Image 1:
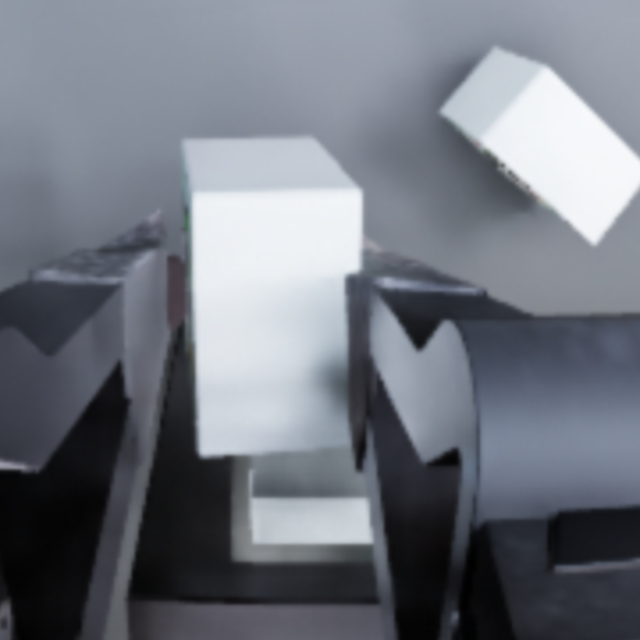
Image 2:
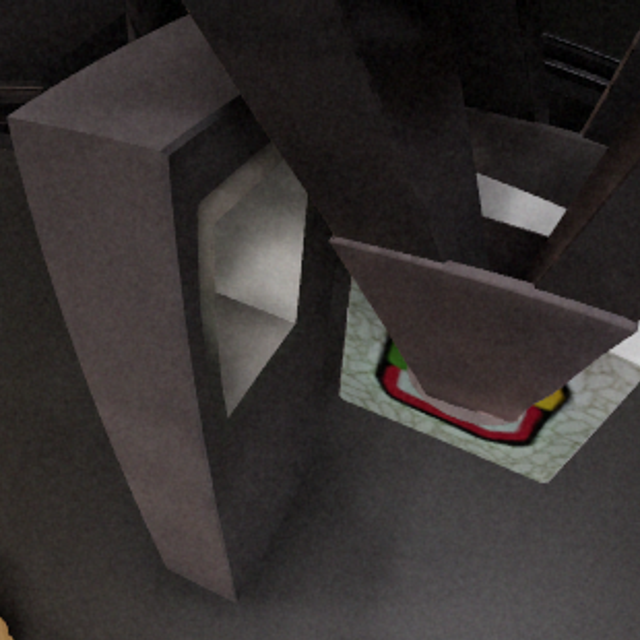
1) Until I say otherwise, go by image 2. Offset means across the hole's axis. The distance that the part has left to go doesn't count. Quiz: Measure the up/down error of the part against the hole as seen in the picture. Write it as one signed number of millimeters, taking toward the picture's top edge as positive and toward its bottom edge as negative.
+6 mm
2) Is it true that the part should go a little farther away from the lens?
No
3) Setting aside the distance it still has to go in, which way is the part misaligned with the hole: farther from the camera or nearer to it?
Farther
